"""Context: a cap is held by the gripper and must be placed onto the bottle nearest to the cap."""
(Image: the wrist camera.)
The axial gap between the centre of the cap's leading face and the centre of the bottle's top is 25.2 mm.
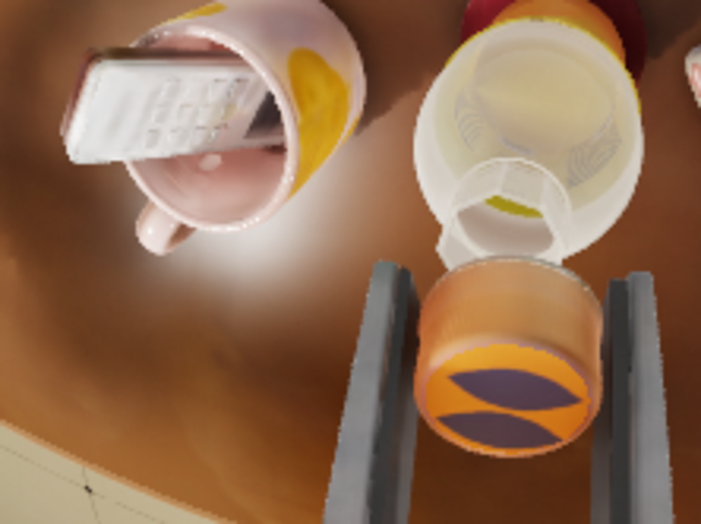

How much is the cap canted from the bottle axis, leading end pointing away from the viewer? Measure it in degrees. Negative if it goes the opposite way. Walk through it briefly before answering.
Leading end at (511, 325)
10 mm back along its center line: (509, 362)
If it were straight, that would be at (504, 357)
The difference has a component of 3.9 px away from the viewer
At about 4.41 px/mm, that's 3.9 / 4.41 = 0.9 mm
Its back end leans asin(0.9 / 10) = 5° that way, so its leading end points toward the viewer
So: -5
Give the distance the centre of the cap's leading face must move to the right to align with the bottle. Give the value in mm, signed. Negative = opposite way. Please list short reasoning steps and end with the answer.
Leading end at (511, 325), bottle at (500, 249)
Gap along the axis ≈ 25.2 mm
Pushed straight on, it lands at (525, 258)
Its miss has a component of 25.8 px to the right
Scale that way ≈ 4.63 px/mm
Offset = 25.8 / 4.63 = 5.6 mm
So: -5.6
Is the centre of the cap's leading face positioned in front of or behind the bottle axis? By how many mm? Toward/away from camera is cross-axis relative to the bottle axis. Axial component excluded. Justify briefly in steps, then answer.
Leading end at (511, 325), bottle at (500, 249)
Gap along the axis ≈ 25.2 mm
Pushed straight on, it lands at (525, 258)
Its miss has a component of 4.0 px away from the viewer
Scale that way ≈ 3.98 px/mm
Offset = 4.0 / 3.98 = 1.0 mm
So: 1.0 mm behind
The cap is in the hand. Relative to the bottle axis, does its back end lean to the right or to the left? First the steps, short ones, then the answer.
Leading end at (511, 325)
10 mm back along its center line: (509, 362)
If it were straight, that would be at (504, 357)
The difference has a component of 5.5 px to the right
At about 5.73 px/mm, that's 5.5 / 5.73 = 1.0 mm
Its back end leans asin(1.0 / 10) = 6° that way, so its leading end points to the left
So: right
